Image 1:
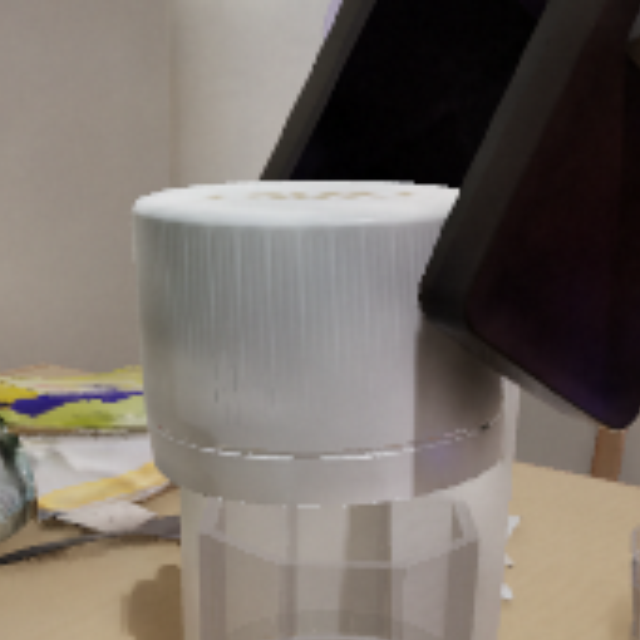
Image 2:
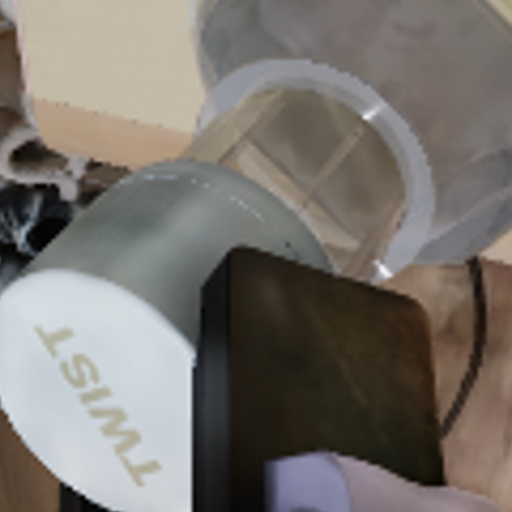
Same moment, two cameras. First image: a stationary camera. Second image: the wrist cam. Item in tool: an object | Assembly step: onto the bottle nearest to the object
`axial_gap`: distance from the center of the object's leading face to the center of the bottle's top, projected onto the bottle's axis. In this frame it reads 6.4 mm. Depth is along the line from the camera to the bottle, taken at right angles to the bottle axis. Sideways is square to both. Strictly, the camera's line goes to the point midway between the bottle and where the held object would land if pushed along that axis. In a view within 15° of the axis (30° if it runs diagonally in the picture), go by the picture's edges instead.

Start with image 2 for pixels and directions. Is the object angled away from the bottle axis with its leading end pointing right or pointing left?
right
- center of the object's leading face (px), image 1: (332, 445)
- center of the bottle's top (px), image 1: (341, 516)
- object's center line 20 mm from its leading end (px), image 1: (317, 217)
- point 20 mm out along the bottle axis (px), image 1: (347, 297)
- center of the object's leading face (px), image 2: (215, 293)
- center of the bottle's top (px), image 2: (236, 270)
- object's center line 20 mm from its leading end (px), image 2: (111, 397)
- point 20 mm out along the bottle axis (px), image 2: (150, 380)
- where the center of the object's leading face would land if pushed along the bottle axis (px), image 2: (241, 260)
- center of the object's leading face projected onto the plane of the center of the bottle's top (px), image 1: (330, 511)
